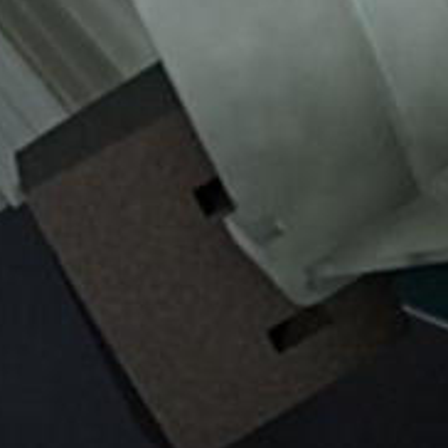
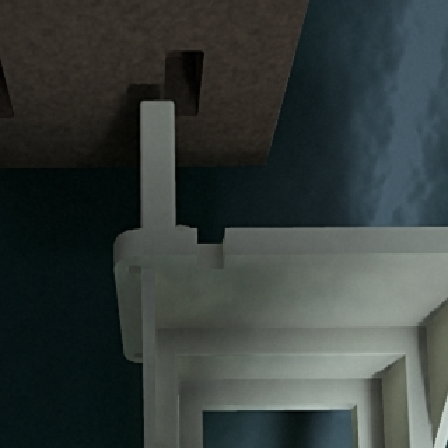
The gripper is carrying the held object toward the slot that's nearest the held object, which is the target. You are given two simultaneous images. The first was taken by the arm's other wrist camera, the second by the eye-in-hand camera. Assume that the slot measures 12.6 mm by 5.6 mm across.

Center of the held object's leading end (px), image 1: [260, 211]
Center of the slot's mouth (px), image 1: [231, 186]
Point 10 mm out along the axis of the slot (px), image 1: [248, 202]
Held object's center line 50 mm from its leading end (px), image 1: [394, 326]
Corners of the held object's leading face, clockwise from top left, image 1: [222, 217], [285, 179], [297, 205], [235, 242]
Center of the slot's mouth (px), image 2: [182, 85]
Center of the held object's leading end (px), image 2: [156, 128]
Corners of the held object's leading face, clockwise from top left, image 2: [139, 98], [174, 98], [172, 154], [141, 154]
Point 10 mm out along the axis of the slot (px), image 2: [184, 145]
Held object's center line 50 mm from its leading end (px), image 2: [160, 446]
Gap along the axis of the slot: 5.7 mm
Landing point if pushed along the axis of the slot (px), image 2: [155, 94]
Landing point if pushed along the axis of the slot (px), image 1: [250, 201]
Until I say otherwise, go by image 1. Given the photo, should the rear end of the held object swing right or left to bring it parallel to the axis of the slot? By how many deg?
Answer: Left, 1°
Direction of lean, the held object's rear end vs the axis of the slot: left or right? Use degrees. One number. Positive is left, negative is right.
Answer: -1
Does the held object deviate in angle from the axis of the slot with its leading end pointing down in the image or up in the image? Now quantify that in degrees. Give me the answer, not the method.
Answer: Up, 1°
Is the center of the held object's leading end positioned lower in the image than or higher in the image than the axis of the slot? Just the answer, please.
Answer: Lower
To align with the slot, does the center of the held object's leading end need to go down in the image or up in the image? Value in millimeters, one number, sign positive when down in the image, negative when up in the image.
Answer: -3.1
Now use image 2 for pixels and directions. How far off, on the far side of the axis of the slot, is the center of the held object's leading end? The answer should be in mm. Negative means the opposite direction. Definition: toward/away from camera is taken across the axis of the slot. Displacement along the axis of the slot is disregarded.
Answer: 1.5
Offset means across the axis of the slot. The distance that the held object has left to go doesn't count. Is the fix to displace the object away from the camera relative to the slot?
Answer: No
